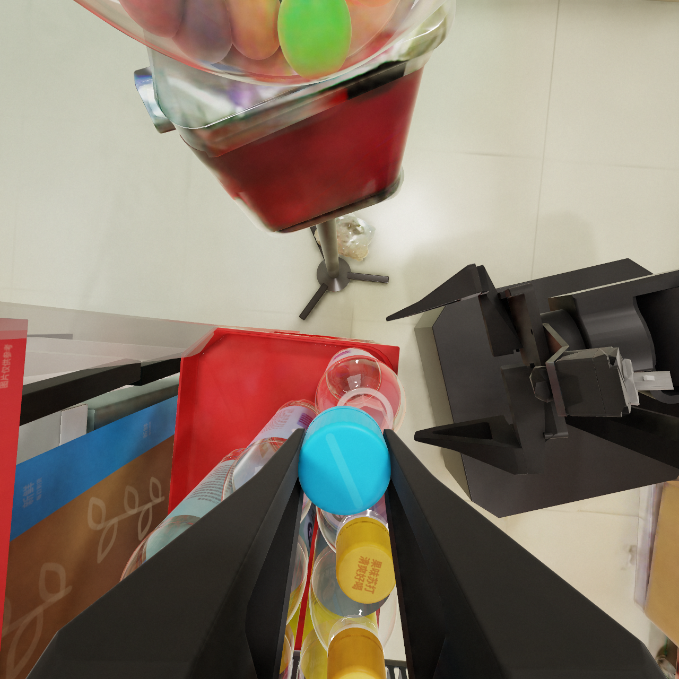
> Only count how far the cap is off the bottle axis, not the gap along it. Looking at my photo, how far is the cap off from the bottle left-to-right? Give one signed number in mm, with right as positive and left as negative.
-10.3 mm

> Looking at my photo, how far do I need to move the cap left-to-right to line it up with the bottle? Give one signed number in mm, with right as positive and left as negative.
+10.3 mm

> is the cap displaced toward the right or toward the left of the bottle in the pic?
toward the left

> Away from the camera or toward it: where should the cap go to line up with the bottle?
Away from it
